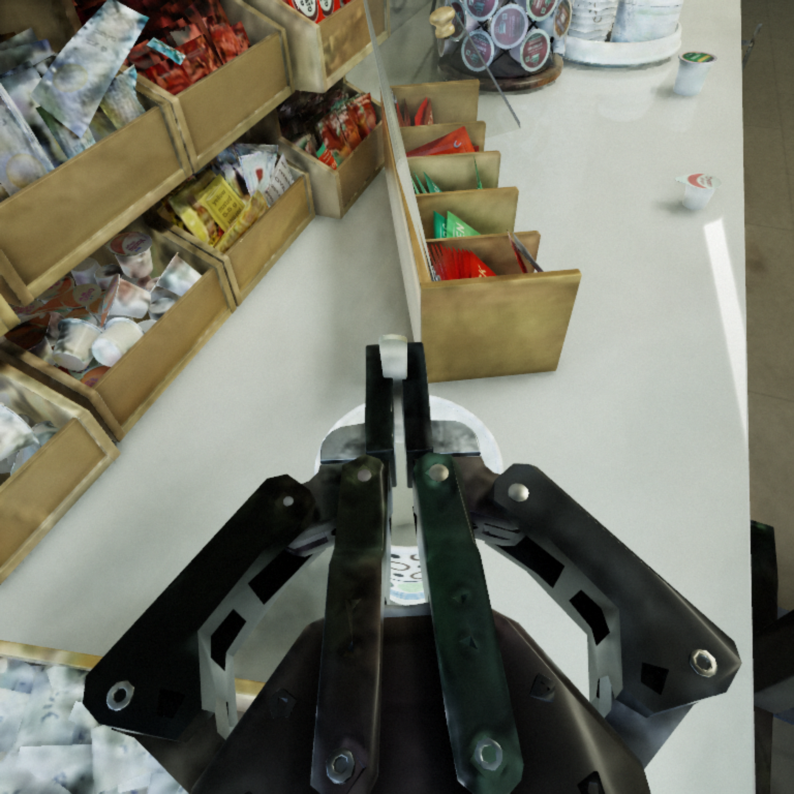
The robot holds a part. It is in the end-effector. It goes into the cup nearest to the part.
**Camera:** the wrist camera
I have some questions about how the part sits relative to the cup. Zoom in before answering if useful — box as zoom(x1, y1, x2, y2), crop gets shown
zoom(210, 310, 550, 650)
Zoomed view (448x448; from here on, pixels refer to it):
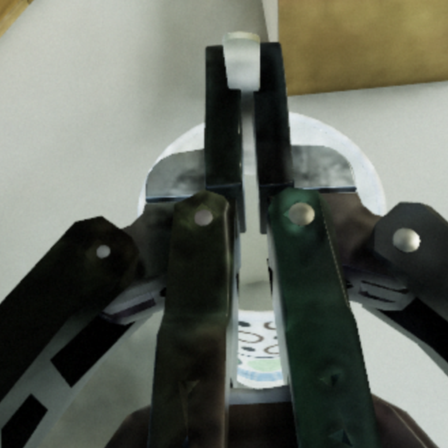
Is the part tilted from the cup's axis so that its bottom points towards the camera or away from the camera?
Away
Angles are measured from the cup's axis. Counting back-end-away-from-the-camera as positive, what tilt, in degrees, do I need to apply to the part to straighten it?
27 degrees
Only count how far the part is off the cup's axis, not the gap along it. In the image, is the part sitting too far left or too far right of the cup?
Left
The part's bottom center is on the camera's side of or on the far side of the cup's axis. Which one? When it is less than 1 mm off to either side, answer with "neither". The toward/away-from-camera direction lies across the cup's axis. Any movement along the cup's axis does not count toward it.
Far side
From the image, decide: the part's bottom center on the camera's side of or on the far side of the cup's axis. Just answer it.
Far side
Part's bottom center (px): (249, 173)
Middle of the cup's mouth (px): (261, 201)
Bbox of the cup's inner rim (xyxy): [145, 113, 378, 311]
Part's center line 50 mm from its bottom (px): (247, 144)
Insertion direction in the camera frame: [0.04, 0.65, 0.76]
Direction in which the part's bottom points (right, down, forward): [0.01, 0.24, 0.97]
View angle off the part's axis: 9 degrees
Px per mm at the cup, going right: 2.9
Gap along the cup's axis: 2.7 mm
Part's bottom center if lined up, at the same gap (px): (261, 197)
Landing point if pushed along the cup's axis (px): (249, 177)
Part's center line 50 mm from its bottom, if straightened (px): (243, 76)
